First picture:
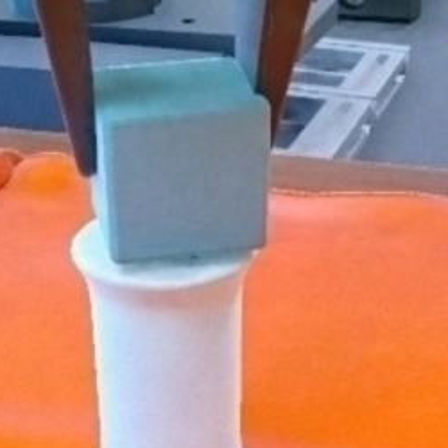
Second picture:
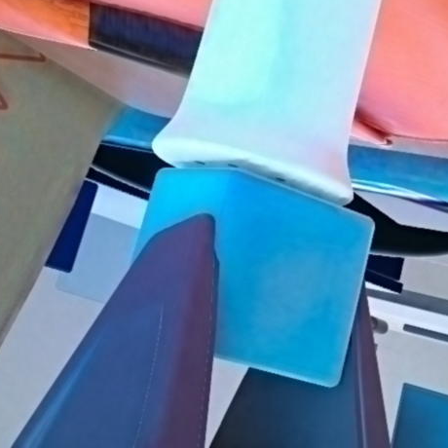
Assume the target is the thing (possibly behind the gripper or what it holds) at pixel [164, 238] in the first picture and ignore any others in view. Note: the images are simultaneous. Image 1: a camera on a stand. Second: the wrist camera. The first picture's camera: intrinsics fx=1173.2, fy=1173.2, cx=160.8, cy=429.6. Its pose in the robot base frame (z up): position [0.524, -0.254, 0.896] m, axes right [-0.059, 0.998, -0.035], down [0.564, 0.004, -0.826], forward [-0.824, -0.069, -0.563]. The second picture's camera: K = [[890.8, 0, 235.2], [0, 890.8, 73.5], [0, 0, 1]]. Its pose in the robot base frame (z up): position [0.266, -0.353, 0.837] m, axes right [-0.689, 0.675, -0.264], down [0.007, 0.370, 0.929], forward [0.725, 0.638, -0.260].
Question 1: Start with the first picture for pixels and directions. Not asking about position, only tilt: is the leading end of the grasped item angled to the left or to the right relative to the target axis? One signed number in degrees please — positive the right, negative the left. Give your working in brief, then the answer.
Leading end at [176, 228]
20 mm back along its center line: [173, 103]
If it were straight, that would be at [173, 103]
The difference has a component of 0.4 px to the right
At about 6.78 px/mm, that's 0.4 / 6.78 = 0.1 mm
Its rear end leans asin(0.1 / 20) = 0° that way
Final answer: 0
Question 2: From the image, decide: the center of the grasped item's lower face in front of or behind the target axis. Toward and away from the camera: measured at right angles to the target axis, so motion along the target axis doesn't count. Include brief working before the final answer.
The first picture: leading end at [176, 228], target at [164, 238]
The second picture: leading end at [264, 191], target at [249, 179]
Let g be the gap along the axis, d the offset away from the first picture's camera, and s the offset to the right in the first picture
s ≈ 2.0 mm
In the first picture it looks 1.6 mm out along the axis: 0.91 g + 0.42 d = 1.6
In the second picture it looks 2.4 mm across the axis (right is positive): 0.65 d + 0.76 s = 2.4
Solving: g = 1.1 mm, d = 1.4 mm
Final answer: behind
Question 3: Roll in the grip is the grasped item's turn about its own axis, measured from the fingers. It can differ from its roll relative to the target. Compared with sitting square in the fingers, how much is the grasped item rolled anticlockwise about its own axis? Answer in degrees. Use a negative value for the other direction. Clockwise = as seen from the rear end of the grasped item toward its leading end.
5
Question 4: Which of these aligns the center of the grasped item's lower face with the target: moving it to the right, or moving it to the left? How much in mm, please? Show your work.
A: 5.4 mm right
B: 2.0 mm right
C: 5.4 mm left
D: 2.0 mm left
Leading end at [176, 228], target at [164, 238]
Gap along the axis ≈ 1.1 mm
Pushed straight on, it lands at [177, 234]
Its miss has a component of 13.0 px to the right
Scale that way ≈ 6.37 px/mm
Offset = 13.0 / 6.37 = 2.0 mm
Final answer: D
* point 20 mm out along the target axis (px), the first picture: [159, 113]
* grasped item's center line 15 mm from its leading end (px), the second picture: [236, 297]
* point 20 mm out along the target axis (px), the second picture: [211, 320]
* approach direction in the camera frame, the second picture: [0.26, -0.93, 0.26]
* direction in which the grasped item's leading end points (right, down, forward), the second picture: [0.26, -0.93, 0.26]
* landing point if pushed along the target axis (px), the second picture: [266, 184]
